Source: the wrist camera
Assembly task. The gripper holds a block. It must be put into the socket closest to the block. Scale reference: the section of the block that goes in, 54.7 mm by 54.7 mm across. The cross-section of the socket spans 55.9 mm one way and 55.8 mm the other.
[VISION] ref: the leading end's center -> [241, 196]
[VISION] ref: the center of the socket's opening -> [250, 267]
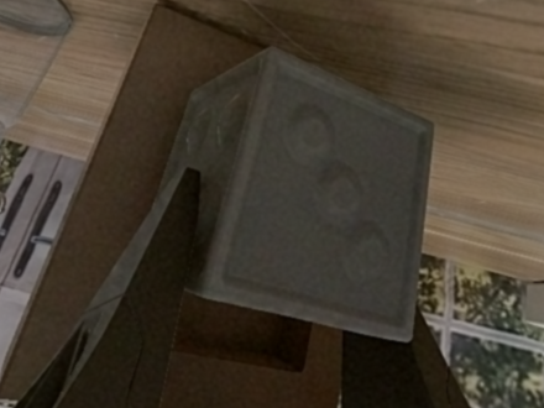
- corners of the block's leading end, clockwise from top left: [191, 89], [325, 143], [292, 303], [130, 267]
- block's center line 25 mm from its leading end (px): [279, 195]
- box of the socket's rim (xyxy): [142, 164, 334, 373]
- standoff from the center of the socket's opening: 13.6 mm
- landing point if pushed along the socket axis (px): [228, 197]
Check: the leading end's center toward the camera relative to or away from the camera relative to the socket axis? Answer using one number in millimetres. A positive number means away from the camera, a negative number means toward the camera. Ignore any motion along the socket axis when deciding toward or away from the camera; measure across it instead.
-11.0
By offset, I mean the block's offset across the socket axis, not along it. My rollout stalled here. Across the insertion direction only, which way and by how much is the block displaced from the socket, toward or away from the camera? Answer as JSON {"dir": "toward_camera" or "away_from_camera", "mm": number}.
{"dir": "toward_camera", "mm": 11.0}
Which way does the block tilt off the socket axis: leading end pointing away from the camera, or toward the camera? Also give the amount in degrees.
5 degrees toward
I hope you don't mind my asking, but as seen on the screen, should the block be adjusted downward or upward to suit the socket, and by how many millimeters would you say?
Downward, 22.0 mm
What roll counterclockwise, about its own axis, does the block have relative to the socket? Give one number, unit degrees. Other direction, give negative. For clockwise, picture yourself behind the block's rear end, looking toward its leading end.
0
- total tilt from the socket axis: 5 degrees
